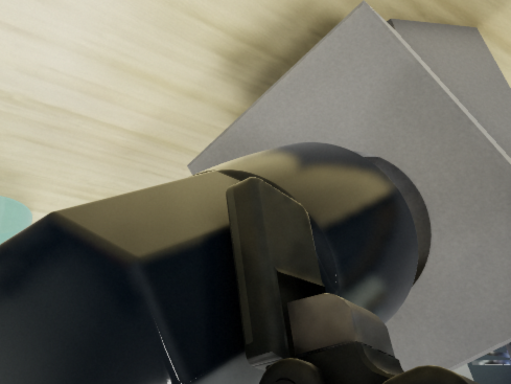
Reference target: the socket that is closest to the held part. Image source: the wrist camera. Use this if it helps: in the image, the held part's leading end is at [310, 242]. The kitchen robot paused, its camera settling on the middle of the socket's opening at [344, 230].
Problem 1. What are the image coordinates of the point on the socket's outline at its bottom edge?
[356, 312]
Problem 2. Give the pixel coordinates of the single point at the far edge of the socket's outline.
[272, 238]
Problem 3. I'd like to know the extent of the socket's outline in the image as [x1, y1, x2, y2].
[271, 151, 431, 312]
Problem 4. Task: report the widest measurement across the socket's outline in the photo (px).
164 px
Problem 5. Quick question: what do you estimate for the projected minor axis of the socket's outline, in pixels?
157 px
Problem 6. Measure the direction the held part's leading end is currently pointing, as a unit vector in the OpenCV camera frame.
[0.56, -0.07, 0.83]
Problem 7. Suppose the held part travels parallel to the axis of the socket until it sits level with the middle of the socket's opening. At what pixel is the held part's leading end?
[364, 235]
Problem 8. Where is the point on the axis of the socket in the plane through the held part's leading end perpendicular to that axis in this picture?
[286, 236]
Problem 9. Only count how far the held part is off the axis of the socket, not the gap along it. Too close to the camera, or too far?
Too close.
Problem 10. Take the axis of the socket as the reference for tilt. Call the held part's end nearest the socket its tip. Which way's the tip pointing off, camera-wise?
Away from the camera.
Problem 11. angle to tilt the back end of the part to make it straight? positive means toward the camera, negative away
-2°
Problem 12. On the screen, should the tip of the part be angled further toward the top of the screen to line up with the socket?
No
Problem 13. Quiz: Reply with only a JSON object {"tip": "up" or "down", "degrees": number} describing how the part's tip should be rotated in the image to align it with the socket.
{"tip": "down", "degrees": 7}
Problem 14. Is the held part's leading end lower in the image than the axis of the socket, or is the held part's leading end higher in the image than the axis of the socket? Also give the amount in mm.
Lower, 3.4 mm
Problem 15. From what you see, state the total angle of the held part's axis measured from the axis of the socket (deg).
7°
